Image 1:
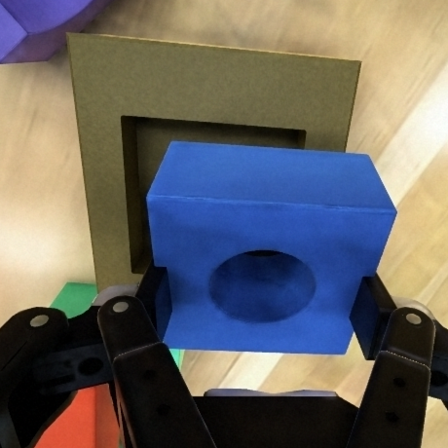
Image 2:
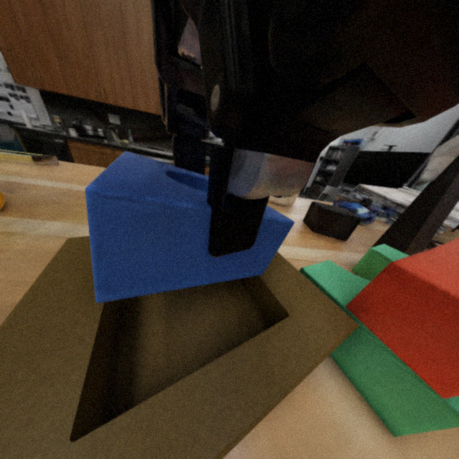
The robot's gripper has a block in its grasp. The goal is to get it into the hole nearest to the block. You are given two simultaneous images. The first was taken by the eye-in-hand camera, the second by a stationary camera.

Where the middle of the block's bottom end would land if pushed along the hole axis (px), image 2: (188, 250)
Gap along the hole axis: 9.5 mm
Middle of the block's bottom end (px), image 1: (263, 225)
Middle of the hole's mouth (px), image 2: (192, 276)
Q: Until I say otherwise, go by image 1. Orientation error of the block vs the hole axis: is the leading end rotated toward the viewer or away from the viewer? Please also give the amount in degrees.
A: Toward, 11.9 degrees
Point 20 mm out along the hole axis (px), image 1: (208, 227)
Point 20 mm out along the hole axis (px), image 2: (193, 248)
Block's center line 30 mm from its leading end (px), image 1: (264, 275)
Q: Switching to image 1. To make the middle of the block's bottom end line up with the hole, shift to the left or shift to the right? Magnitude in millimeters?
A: Left, 23.0 mm
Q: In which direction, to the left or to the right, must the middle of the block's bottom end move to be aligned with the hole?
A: Left
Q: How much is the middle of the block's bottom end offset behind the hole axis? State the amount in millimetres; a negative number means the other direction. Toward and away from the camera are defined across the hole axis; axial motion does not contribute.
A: +2.5
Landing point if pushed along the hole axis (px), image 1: (262, 215)
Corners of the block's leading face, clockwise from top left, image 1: (170, 139), (369, 153), (331, 287), (180, 281)
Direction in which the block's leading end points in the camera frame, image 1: [-0.02, -0.60, 0.80]
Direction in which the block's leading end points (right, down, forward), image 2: [-0.34, 0.85, 0.40]
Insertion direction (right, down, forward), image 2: [-0.16, 0.85, 0.50]
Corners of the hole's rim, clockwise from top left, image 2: (118, 246), (224, 232), (290, 315), (66, 447)
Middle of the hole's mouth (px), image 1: (212, 207)
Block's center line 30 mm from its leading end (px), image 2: (199, 196)
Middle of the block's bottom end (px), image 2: (188, 239)
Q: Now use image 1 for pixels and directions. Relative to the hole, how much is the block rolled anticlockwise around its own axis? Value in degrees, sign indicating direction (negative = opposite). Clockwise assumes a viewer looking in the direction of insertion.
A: +0.5
